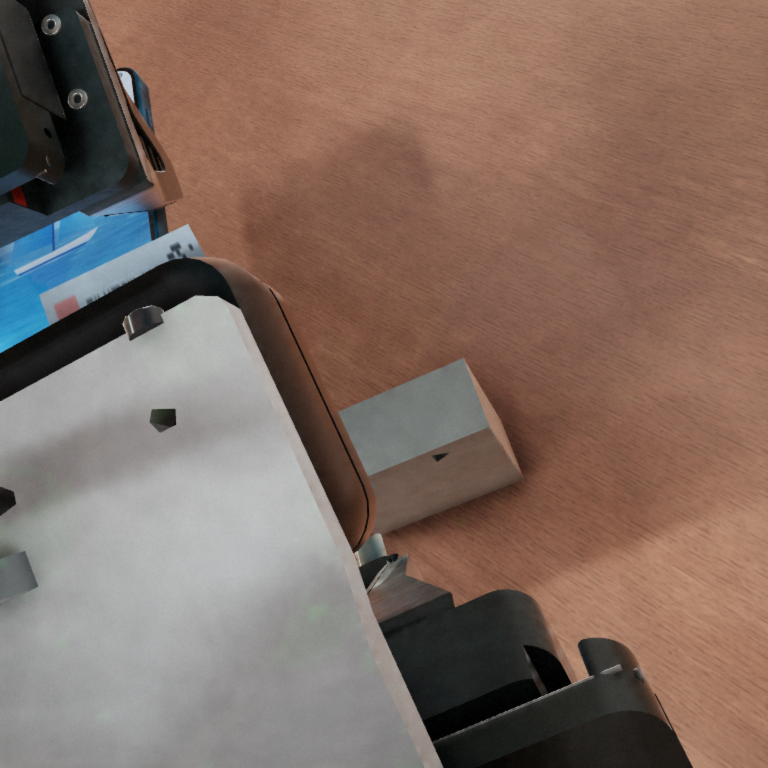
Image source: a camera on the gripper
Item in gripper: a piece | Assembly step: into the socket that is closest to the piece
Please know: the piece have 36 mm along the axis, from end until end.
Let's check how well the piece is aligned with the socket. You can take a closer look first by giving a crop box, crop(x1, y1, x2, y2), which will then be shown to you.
crop(270, 420, 440, 590)
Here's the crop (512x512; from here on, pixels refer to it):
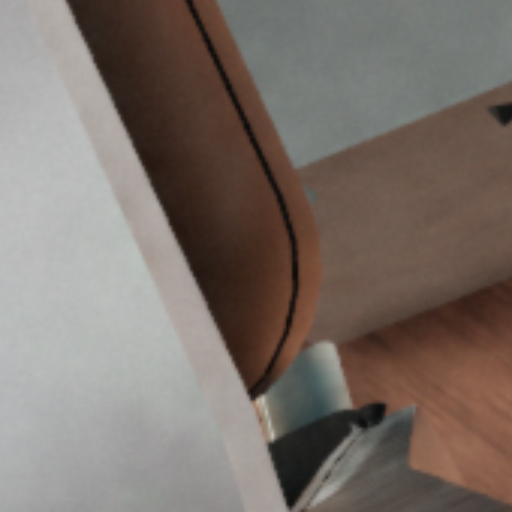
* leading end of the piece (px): (292, 361)
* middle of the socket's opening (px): (255, 213)
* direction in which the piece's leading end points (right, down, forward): [-0.25, -0.72, 0.65]
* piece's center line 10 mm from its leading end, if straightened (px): (321, 467)
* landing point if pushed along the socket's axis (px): (250, 206)
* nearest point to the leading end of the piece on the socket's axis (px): (298, 367)
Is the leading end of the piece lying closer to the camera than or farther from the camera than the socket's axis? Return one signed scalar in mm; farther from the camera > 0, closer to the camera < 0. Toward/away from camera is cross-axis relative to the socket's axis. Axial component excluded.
-2
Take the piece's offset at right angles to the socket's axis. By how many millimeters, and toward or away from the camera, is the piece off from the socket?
2 mm toward the camera.
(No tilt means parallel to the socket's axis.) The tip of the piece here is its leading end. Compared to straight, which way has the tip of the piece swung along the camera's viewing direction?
Away from the camera
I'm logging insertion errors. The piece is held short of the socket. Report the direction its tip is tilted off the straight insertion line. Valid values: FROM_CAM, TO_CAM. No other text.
FROM_CAM
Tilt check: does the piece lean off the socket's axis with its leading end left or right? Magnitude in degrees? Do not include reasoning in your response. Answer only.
0.1 deg right
